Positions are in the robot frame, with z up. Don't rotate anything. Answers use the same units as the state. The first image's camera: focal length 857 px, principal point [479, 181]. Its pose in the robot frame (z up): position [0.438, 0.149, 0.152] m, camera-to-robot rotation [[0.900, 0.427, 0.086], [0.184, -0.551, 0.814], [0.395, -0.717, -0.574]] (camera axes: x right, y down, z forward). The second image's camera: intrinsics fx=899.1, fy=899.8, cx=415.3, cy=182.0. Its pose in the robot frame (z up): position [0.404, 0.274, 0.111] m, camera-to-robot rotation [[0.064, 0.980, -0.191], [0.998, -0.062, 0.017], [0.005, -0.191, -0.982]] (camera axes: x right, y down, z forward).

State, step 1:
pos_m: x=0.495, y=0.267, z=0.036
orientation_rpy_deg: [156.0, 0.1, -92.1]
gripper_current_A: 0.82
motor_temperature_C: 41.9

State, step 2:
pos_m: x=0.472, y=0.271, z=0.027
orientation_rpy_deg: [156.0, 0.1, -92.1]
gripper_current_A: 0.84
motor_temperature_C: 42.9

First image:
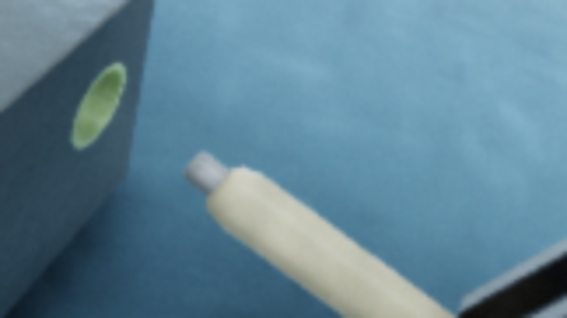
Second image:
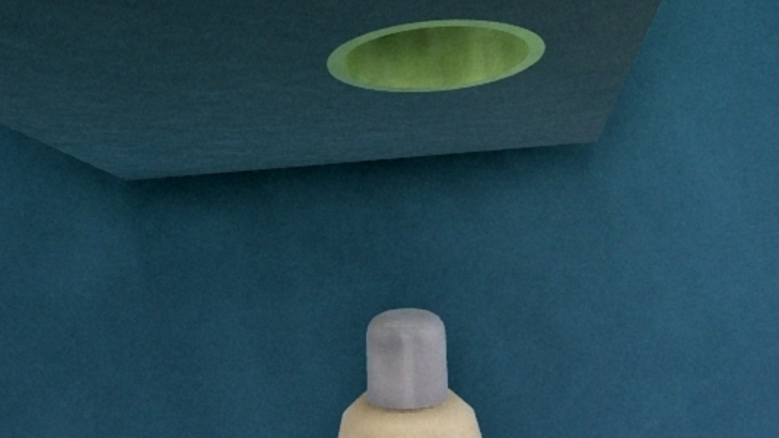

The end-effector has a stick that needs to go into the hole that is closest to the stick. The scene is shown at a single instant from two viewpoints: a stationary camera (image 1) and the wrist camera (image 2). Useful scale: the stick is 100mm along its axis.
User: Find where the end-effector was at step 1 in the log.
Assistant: x=0.495, y=0.267, z=0.036
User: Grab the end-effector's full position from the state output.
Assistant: x=0.472, y=0.271, z=0.027
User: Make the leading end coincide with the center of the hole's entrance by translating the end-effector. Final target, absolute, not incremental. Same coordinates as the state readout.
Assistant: x=0.451, y=0.275, z=0.027
